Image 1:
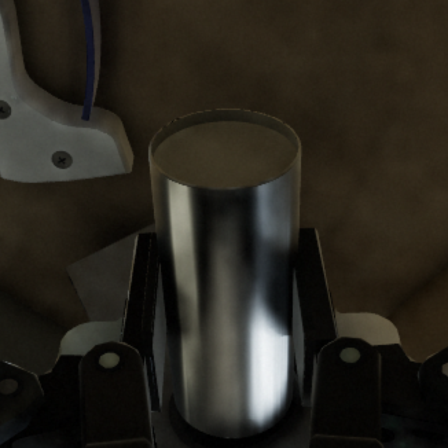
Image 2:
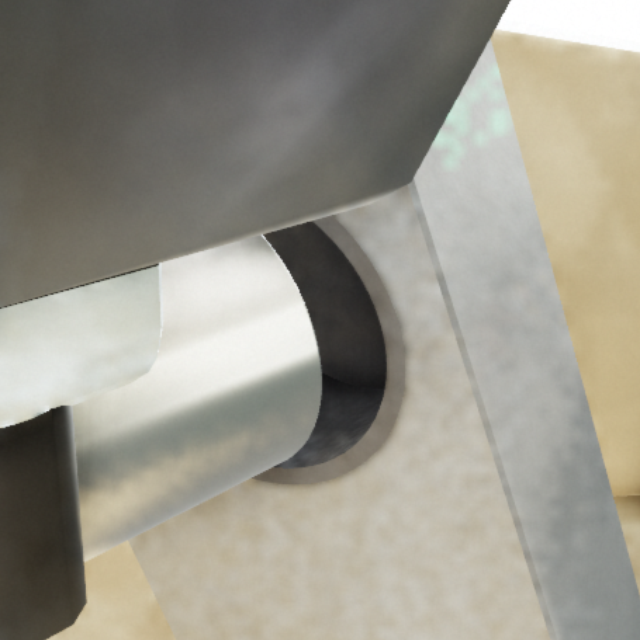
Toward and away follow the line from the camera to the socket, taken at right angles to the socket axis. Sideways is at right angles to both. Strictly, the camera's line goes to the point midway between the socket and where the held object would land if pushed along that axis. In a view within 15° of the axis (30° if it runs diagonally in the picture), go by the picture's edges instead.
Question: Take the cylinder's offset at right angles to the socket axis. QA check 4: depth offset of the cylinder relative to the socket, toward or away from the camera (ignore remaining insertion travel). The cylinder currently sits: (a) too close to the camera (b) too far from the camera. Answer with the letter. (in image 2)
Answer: a
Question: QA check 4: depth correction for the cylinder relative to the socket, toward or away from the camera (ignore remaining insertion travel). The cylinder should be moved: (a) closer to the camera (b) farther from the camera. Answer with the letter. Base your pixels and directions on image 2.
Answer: b
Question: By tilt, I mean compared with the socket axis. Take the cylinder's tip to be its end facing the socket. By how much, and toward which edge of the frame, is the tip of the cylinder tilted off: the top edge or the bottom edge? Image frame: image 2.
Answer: 9° toward the bottom edge
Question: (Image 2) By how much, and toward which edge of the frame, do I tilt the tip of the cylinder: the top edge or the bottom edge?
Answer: 9° toward the top edge
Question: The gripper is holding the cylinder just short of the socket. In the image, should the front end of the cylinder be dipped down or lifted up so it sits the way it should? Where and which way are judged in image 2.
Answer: up
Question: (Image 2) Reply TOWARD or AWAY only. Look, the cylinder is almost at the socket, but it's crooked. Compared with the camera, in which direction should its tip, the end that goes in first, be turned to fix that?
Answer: AWAY
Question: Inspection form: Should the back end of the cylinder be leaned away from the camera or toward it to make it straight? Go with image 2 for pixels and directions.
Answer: The back end should be leaned 11° toward the camera.
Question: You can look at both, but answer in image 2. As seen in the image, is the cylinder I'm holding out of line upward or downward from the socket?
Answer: upward
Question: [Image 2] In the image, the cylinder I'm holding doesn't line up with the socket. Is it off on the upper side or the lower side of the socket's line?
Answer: upper
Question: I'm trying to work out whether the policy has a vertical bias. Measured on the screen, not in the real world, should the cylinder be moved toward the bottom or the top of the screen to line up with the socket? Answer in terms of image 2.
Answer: Bottom
